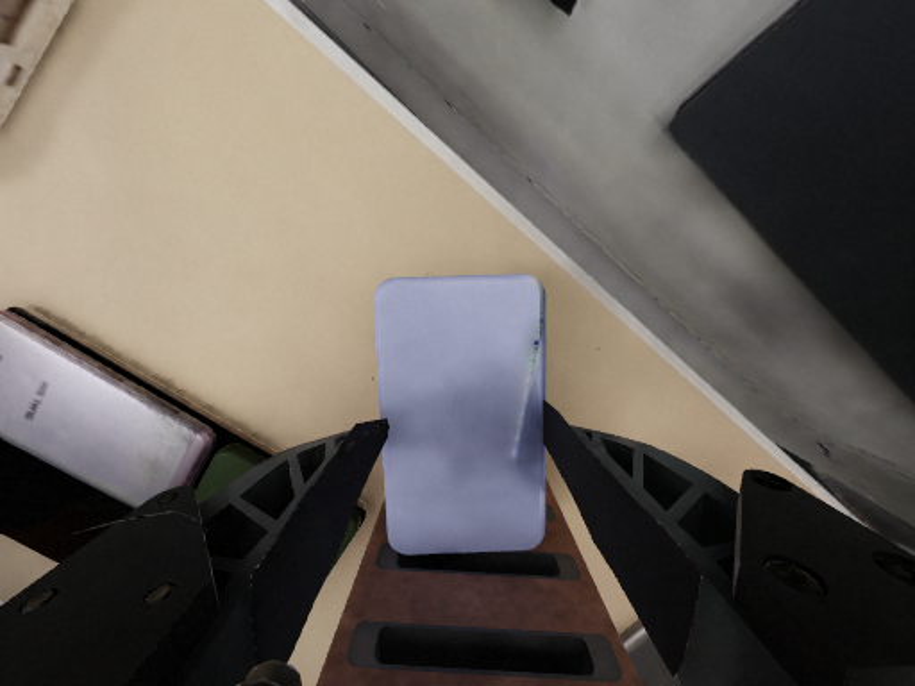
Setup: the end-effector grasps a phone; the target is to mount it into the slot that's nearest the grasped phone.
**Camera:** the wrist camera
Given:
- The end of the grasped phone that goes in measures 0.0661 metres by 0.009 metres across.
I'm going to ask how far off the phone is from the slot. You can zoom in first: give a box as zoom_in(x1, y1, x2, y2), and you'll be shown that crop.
zoom_in(250, 190, 710, 650)
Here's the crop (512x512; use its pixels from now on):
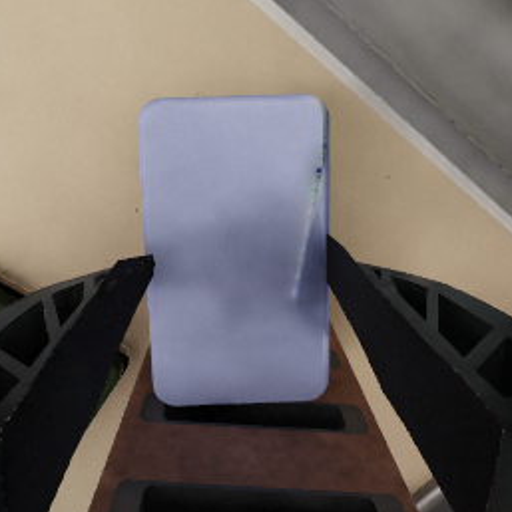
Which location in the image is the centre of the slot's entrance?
x=253, y=412
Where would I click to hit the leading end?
x=241, y=397
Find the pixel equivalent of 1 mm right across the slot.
2.7
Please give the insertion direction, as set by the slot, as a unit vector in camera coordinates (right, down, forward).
[-0.06, 0.98, 0.17]
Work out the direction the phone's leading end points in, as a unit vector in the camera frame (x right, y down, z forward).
[0.03, 0.99, 0.11]
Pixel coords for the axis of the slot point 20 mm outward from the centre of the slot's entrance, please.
x=257, y=365
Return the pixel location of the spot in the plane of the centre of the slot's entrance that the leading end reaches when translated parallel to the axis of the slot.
x=240, y=402
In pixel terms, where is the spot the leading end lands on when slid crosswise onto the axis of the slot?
x=254, y=407
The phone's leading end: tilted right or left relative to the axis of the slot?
right
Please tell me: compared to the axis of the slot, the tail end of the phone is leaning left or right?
left
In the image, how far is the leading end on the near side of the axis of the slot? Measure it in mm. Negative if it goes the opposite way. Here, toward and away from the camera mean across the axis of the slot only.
-3.6
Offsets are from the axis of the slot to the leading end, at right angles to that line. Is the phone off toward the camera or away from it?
away
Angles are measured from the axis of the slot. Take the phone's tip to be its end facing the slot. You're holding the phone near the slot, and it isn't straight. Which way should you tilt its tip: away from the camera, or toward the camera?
away
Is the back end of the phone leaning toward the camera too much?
No
